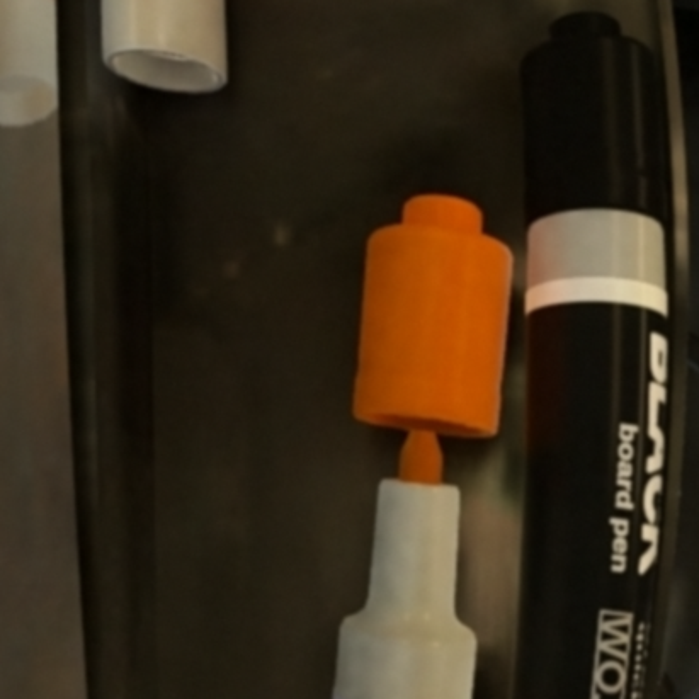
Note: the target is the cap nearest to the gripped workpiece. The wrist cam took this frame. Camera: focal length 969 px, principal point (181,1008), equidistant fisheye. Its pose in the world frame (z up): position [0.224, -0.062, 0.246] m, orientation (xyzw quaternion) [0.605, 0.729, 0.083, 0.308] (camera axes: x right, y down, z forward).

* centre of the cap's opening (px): (424,424)
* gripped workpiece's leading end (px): (422,430)
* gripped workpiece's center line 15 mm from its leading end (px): (415,553)
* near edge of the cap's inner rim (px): (424,418)
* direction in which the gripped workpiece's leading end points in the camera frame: [0.00, -0.82, -0.57]
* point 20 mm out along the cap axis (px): (408,577)
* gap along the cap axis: 2 mm
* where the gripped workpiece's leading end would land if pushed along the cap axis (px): (424,416)
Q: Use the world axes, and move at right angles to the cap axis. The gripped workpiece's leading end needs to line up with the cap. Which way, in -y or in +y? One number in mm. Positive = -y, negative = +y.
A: +1
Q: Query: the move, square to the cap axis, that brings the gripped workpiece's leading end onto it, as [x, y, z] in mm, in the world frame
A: [0.6, -1.0, -9.3]
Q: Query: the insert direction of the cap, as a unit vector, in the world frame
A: [-1.00, -0.04, -0.06]
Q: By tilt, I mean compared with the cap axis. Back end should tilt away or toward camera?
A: toward
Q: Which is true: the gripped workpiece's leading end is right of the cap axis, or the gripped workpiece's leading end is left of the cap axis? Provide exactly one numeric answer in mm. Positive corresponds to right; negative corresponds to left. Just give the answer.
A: 0
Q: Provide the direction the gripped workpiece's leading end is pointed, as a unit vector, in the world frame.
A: [-1.00, -0.07, 0.05]
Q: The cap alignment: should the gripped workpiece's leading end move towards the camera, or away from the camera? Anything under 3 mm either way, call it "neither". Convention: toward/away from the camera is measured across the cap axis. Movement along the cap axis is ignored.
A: away
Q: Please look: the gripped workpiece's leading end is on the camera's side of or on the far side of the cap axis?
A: camera's side
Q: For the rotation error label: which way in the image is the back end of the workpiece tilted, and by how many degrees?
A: Right, 2°
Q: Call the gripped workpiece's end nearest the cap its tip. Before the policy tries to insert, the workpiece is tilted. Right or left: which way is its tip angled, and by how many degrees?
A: Left, 2 degrees
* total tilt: 7°
